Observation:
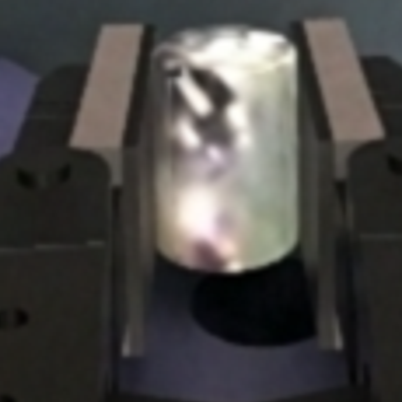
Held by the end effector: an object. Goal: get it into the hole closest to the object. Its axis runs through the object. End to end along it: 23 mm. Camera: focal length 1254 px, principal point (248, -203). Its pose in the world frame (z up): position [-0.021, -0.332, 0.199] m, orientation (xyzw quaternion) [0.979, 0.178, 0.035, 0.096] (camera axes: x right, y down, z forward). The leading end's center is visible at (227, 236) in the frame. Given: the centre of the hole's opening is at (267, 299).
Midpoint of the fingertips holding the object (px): (225, 119)
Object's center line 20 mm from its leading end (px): (225, 72)
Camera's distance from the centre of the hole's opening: 16.0 cm
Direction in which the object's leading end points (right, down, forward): [0.01, 0.99, 0.13]
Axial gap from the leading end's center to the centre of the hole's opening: 0.008 m
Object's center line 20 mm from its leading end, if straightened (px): (225, 77)
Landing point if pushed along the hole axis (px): (228, 300)
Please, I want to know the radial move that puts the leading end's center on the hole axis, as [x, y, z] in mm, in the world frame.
[4.3, 1.7, 0.1]
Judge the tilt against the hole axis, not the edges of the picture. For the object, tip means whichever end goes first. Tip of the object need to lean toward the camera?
No
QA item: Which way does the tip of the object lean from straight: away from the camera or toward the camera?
The tip leans 4° toward the camera.
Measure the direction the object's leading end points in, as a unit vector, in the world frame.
[0.36, -0.93, 0.07]
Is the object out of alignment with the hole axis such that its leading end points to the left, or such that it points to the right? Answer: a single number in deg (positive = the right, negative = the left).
0
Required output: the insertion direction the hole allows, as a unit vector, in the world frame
[0.36, -0.93, 0.00]
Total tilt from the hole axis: 4°
